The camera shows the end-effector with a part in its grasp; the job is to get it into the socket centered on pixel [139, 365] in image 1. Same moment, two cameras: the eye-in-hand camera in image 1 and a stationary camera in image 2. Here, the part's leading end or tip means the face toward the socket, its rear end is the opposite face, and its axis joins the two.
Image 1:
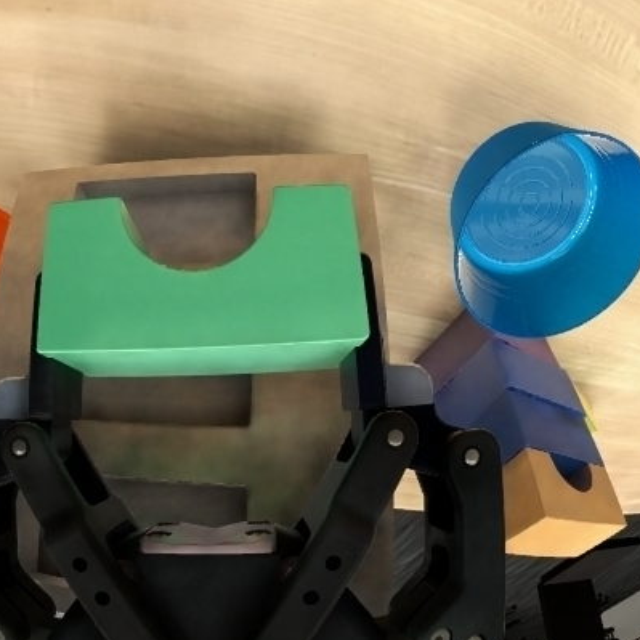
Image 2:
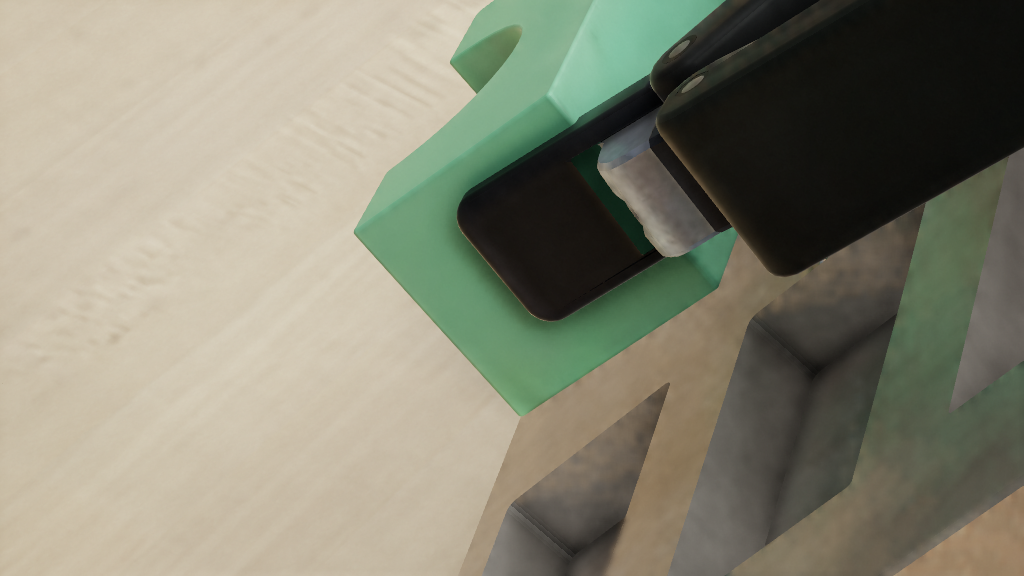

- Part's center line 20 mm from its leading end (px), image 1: (202, 289)
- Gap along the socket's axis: 22 mm
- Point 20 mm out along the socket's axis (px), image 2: (697, 305)
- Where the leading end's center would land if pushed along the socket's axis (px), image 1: (220, 335)
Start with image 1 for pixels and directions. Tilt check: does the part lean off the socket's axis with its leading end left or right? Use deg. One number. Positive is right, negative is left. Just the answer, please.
-3
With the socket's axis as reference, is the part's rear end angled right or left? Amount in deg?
3 deg right
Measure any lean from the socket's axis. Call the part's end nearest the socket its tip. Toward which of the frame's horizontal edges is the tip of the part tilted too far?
Toward the top edge
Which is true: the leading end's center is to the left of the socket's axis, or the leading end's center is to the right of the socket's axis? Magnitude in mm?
28 mm right
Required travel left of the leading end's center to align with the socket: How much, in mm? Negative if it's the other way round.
28
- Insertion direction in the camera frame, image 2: [0.73, 0.64, 0.23]
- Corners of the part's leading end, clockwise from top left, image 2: (626, 182), (808, 57), (724, 291), (523, 423)
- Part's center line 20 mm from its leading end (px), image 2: (585, 136)
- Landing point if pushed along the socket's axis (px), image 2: (777, 327)
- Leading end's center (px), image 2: (671, 233)
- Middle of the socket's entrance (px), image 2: (797, 394)
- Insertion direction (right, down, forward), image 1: [0.13, 0.40, 0.91]
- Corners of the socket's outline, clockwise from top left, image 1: (49, 309), (254, 309), (250, 428), (33, 415)
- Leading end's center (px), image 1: (210, 310)
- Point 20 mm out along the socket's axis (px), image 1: (121, 347)
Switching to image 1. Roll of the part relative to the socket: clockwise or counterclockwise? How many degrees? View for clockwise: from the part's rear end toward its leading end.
4 deg counterclockwise
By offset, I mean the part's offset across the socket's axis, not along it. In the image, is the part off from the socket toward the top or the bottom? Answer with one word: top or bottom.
top
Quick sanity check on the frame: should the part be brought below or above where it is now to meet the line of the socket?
Below
